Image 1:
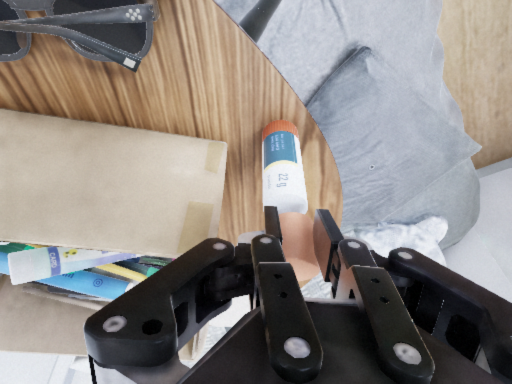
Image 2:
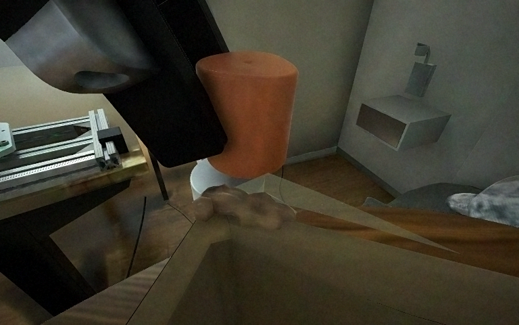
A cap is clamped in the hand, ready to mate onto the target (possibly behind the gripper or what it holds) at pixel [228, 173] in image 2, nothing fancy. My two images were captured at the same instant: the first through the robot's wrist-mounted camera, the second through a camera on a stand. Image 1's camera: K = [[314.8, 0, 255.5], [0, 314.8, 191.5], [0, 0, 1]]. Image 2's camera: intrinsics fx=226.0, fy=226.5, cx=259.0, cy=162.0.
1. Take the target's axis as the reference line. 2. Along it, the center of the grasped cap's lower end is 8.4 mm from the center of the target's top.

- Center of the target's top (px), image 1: (285,208)
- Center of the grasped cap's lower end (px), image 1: (290,226)
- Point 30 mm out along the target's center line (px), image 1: (288,252)
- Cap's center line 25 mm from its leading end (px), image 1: (292,263)
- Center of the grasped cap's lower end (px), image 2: (246,152)
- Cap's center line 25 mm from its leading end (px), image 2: (248,80)
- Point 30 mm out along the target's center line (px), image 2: (224,93)
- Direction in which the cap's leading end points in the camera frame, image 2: [-0.06, 0.79, 0.62]
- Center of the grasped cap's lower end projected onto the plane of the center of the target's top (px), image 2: (246,170)
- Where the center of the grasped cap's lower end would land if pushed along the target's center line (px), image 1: (289,215)

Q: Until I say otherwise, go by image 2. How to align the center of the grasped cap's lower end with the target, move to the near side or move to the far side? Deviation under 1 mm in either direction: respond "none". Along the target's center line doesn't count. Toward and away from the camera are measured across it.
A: Near side

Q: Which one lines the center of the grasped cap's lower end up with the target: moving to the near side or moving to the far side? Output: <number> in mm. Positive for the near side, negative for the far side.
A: 1.6

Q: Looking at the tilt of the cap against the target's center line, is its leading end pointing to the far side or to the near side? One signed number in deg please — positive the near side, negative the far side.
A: -1

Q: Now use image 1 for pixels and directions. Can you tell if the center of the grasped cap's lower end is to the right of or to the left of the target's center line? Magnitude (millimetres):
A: Right, 2.1 mm

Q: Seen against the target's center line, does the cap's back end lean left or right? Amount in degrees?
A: Left, 1°

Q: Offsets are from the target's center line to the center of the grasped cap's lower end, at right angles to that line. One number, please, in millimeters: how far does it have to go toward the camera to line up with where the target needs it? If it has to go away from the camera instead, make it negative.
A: +6.6 mm

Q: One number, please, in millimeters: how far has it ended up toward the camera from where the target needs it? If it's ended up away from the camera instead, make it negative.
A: -6.6 mm
